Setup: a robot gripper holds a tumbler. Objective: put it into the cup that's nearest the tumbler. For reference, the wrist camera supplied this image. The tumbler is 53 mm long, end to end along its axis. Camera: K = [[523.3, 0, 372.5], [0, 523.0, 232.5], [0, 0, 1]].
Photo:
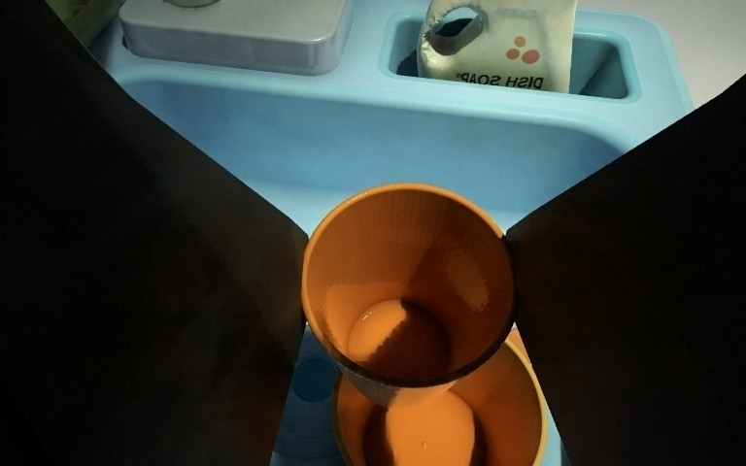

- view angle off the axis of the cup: 20°

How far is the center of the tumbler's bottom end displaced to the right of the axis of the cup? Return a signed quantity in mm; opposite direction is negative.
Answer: -14

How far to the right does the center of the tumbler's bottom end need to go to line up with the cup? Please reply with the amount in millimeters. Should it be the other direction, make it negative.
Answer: +14
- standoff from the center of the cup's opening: 7 mm
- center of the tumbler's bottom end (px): [398, 351]

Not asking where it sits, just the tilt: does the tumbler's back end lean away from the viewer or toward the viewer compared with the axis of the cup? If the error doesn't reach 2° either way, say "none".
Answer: toward

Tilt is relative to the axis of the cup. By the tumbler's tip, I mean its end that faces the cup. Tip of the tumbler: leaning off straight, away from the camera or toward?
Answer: Away

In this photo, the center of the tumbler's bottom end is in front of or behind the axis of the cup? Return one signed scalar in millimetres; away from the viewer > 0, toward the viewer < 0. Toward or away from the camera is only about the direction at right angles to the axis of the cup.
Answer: +8
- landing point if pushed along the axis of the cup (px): [397, 361]
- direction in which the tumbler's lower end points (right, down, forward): [0.00, 0.47, 0.88]
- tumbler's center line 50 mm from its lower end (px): [408, 279]
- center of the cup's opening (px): [438, 402]
